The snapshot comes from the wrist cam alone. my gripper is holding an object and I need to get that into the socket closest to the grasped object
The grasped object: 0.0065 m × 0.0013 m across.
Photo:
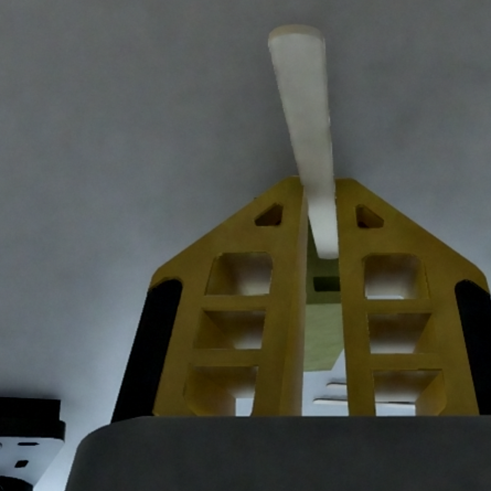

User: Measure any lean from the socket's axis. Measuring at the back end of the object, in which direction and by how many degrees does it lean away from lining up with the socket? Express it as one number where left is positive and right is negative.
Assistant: +5°
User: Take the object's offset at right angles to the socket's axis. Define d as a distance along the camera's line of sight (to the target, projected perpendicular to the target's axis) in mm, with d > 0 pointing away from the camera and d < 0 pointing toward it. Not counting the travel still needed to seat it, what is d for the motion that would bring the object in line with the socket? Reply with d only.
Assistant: -7
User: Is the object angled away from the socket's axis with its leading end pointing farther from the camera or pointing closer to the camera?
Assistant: Farther
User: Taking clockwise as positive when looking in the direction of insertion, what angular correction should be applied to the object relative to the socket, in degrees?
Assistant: -7°
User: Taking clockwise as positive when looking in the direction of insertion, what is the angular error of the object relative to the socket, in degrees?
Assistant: 7°
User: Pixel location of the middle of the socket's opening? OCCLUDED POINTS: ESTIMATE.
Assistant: (329, 283)
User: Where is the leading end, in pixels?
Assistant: (328, 257)
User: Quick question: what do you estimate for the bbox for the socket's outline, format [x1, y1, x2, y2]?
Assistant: [312, 276, 347, 291]
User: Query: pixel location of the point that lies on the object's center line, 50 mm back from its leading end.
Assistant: (323, 220)
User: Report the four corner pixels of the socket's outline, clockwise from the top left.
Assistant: (312, 276), (344, 276), (347, 291), (314, 291)
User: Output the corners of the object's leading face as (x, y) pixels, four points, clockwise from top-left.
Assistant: (320, 255), (337, 255), (337, 259), (320, 259)
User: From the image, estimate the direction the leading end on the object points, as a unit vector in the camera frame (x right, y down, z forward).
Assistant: [0.04, 0.20, 0.98]
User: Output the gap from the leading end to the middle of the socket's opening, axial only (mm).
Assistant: 3 mm
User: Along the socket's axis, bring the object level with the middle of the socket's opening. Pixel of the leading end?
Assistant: (326, 261)
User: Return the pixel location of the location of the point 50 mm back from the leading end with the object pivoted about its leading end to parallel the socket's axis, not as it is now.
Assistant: (370, 154)
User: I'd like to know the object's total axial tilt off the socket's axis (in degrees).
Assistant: 26 degrees
